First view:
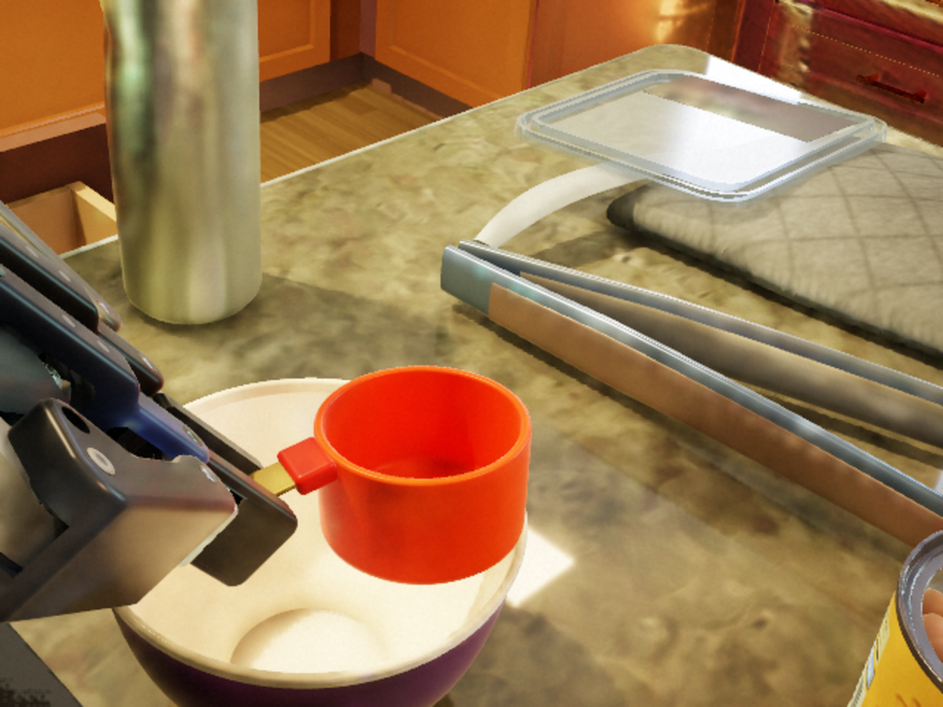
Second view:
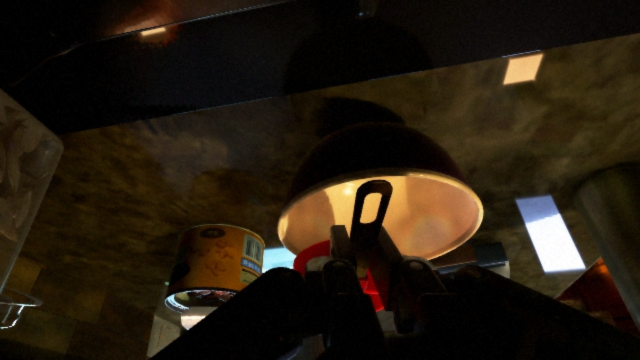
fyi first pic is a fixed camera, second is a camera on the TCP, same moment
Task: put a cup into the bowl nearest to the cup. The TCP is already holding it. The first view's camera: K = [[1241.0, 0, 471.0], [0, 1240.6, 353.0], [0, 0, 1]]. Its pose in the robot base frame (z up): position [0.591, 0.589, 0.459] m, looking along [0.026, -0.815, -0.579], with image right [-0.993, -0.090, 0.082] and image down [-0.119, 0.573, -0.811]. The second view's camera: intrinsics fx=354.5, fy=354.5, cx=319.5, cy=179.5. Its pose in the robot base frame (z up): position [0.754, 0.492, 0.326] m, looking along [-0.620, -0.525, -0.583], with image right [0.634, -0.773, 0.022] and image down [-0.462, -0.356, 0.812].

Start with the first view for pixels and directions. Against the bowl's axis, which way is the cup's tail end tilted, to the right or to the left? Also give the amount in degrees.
3° left
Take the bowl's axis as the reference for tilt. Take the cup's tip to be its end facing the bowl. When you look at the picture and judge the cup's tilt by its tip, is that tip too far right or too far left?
The tip is too far right.
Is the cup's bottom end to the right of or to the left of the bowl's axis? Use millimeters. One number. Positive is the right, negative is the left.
28.5
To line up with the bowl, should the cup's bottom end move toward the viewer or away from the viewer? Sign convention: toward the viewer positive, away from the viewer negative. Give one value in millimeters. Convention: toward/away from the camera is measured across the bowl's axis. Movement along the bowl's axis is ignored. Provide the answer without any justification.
-10.0
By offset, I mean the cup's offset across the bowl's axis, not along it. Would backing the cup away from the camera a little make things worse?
No
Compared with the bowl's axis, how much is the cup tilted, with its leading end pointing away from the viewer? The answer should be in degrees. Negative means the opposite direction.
-6
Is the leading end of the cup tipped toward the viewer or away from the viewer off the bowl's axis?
Toward
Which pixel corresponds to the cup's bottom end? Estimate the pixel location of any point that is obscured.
[422, 525]
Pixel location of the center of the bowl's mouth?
[312, 507]
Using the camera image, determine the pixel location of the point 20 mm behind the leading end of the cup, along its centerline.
[422, 460]
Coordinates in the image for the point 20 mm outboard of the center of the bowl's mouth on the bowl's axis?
[313, 448]
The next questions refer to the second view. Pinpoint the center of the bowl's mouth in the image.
[377, 233]
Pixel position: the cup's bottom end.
[335, 254]
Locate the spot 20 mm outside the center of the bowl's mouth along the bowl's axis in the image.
[382, 266]
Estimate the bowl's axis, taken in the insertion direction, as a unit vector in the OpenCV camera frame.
[-0.02, -0.81, 0.58]
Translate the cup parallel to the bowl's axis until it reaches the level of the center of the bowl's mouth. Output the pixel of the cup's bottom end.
[335, 248]
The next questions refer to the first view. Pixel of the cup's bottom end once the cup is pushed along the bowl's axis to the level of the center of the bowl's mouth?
[421, 537]
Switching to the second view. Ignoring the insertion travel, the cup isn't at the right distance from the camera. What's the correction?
Bring it closer to the camera.
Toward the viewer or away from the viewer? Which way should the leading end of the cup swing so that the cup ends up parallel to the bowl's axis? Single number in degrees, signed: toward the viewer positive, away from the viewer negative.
-1
